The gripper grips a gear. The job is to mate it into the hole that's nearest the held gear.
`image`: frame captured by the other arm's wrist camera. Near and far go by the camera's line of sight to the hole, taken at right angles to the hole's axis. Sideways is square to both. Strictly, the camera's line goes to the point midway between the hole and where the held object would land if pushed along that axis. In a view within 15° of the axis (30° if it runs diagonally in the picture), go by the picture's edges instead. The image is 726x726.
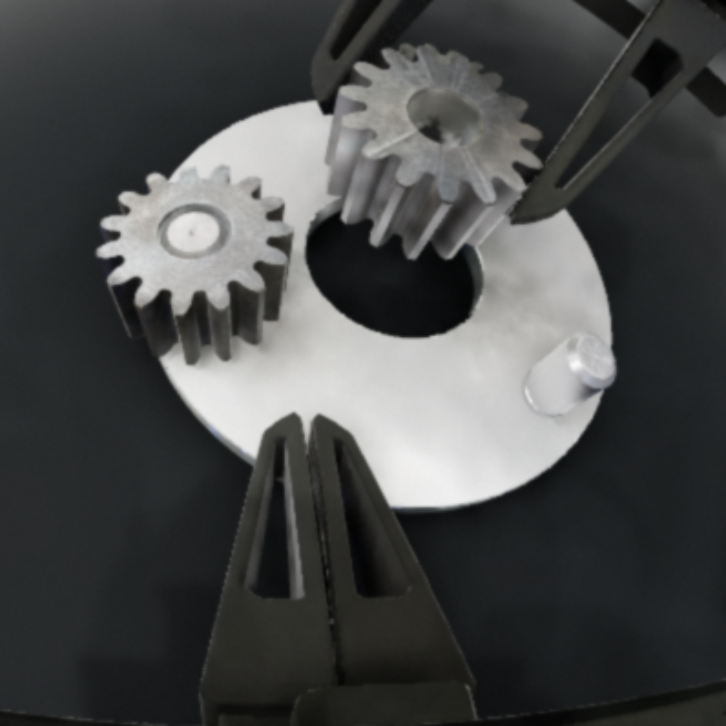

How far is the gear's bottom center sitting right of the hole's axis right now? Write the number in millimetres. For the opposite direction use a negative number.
-3.6
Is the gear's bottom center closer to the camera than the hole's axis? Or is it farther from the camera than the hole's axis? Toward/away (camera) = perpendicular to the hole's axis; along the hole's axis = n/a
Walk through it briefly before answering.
Bottom at (413, 182), hole at (397, 256)
Gap along the axis ≈ 26.0 mm
Pushed straight in, it lands at (388, 244)
Its miss has a component of 8.0 px farther from the camera
Scale that way ≈ 2.76 px/mm
Offset = 8.0 / 2.76 = 2.9 mm
Answer: farther
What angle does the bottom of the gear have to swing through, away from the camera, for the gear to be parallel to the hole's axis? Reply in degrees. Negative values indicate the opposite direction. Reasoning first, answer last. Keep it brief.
If it were straight, the gear would be seen about 47° from end-on
It's seen about 36° from end-on
Its tail end leans 47 - 36 = 11° closer to the camera, so its bottom points farther from the camera
Answer: -11
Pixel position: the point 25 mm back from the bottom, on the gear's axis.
(444, 120)
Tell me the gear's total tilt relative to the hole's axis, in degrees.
11 degrees
